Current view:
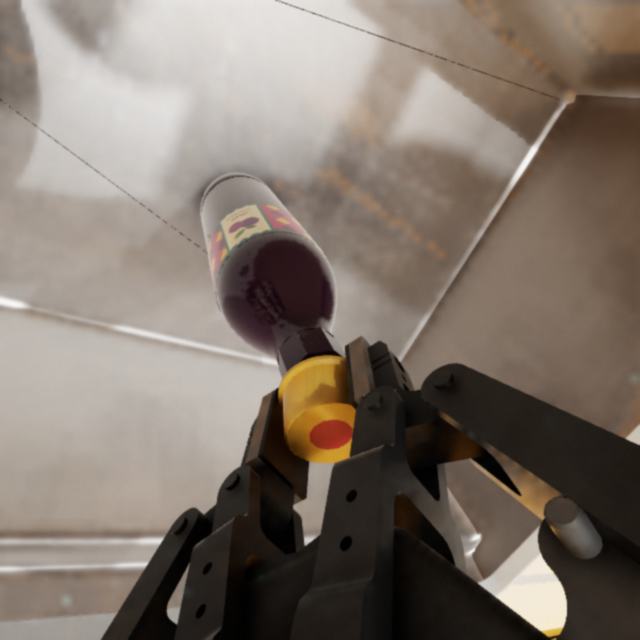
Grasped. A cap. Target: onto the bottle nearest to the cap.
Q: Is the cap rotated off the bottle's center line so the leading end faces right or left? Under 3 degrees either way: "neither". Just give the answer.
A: right
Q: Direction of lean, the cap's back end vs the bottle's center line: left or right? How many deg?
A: 11 degrees left
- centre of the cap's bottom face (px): (324, 391)
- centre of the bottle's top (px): (319, 378)
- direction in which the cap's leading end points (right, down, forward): [-0.10, -0.55, 0.83]
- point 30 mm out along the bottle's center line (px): (347, 437)
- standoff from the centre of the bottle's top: 7.1 mm
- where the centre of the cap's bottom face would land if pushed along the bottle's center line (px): (318, 379)
